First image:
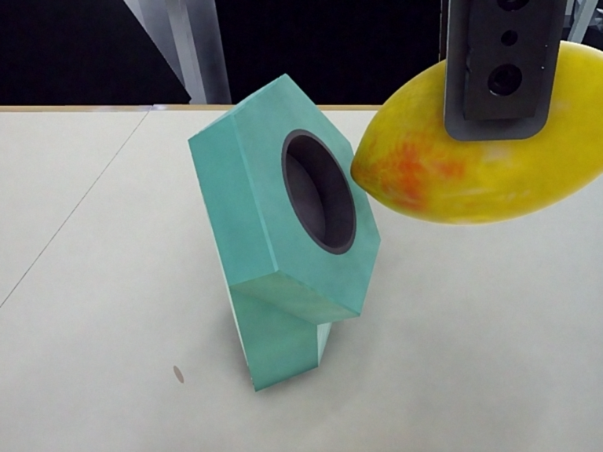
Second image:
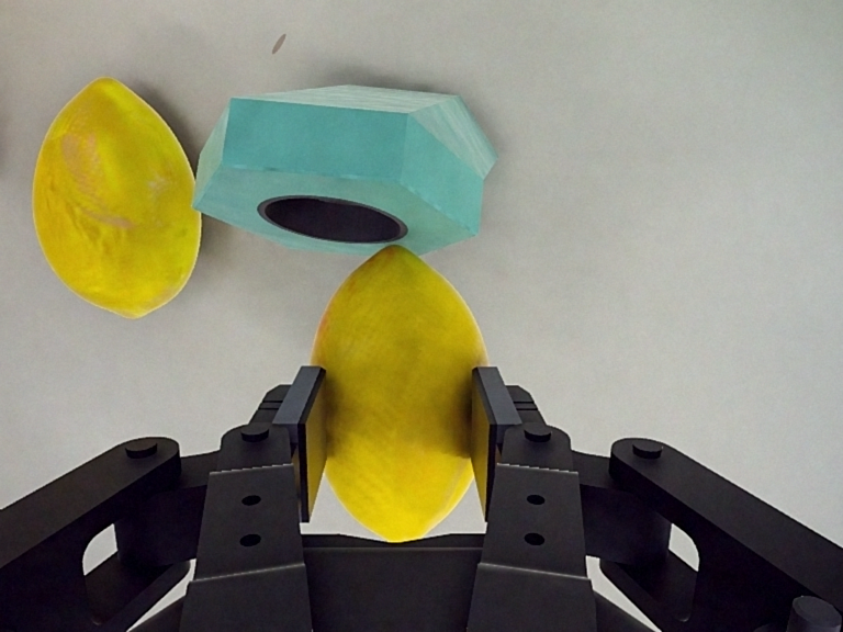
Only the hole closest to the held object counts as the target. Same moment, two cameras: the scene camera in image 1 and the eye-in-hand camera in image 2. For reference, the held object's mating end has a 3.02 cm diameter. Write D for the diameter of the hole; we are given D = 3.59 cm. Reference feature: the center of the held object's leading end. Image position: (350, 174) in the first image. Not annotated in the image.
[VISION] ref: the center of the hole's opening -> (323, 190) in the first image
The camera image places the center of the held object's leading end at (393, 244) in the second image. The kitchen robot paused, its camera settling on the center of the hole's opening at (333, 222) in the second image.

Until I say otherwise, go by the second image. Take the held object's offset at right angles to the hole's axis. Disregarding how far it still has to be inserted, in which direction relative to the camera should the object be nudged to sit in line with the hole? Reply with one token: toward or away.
toward

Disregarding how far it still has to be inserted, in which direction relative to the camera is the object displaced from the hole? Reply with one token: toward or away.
away

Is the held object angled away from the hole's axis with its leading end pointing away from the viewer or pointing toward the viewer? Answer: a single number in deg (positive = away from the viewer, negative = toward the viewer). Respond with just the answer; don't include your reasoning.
-9

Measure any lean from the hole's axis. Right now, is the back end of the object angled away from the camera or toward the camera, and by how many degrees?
Away from the camera, 9 degrees

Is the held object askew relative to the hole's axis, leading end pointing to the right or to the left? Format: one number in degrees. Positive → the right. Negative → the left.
-9

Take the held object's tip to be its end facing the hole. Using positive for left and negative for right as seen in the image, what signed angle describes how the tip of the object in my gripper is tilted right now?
9°

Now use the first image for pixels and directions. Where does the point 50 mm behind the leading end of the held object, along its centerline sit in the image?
(517, 130)

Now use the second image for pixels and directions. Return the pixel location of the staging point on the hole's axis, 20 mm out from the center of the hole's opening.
(324, 296)

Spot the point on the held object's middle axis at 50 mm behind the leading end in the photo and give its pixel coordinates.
(400, 429)

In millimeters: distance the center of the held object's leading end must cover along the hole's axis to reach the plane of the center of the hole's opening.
3.3 mm

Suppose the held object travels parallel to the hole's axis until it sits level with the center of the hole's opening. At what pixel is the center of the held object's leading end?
(395, 232)

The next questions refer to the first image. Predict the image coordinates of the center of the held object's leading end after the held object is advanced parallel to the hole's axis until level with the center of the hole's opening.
(342, 178)

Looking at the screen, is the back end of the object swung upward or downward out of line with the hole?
downward

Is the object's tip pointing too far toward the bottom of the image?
No
